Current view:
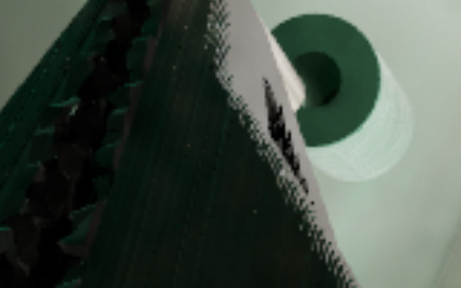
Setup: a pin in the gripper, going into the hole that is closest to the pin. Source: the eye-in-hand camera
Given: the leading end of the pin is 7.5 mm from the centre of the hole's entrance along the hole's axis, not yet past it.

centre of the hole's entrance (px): (313, 79)
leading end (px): (279, 95)
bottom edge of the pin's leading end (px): (278, 120)
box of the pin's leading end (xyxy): [254, 70, 305, 120]
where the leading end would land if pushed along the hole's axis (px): (290, 104)

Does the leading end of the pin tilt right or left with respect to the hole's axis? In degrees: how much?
Can't tell exactly from this view: probably between 29 deg left and 32 deg right. I'd look again from closer, or from another side.

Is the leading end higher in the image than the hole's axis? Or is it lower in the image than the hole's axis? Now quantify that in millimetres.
lower, 3 mm

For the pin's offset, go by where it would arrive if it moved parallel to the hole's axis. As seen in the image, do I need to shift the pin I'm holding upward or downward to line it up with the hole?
upward

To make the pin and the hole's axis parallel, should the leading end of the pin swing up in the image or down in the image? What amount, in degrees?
Can't tell exactly from this view: somewhere between 63 deg up and 3 deg up. I'd look again from closer, or from another side.
